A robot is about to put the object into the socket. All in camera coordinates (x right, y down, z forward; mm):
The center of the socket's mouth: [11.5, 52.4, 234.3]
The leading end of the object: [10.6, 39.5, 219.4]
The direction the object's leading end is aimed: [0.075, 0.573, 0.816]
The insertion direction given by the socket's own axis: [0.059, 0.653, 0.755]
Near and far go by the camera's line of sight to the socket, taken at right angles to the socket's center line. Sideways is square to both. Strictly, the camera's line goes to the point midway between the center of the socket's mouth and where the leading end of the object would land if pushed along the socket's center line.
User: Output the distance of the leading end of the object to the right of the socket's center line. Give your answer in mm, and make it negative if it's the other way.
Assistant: +0.2

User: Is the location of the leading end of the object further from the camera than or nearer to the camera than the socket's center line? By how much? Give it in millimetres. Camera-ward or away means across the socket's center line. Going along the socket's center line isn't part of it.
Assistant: 0.0 mm

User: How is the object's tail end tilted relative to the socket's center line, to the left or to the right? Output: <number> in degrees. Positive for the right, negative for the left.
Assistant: -1

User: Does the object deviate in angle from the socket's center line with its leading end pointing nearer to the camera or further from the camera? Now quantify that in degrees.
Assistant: further, 6 deg
